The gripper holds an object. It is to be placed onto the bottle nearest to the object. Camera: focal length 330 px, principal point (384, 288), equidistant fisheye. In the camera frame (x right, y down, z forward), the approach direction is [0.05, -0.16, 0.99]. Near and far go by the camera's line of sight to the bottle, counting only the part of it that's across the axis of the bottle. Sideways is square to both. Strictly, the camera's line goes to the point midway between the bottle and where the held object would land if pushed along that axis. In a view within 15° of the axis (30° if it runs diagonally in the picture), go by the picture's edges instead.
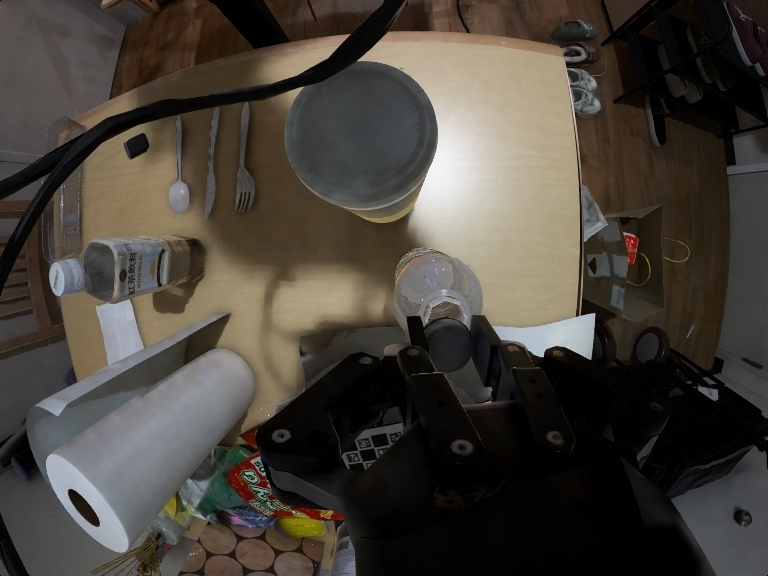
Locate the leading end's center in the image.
(444, 344)

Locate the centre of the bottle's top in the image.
(446, 319)

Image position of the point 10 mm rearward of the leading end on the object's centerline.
(448, 349)

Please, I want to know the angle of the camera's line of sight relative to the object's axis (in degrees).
17

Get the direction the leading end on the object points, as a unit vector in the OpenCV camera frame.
[0.00, -0.06, 1.00]

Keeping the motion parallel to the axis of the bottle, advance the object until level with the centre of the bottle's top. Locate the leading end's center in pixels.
(440, 334)

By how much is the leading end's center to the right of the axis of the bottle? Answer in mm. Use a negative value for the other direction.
-7

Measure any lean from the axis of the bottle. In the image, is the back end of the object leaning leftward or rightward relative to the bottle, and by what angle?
Rightward, 5°

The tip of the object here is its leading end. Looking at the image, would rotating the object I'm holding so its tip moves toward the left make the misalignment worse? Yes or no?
Yes

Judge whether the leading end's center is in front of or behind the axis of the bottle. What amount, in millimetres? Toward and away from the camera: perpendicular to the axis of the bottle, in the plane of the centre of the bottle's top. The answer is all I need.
7 mm behind

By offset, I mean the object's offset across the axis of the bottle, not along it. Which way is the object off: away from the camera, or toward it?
away
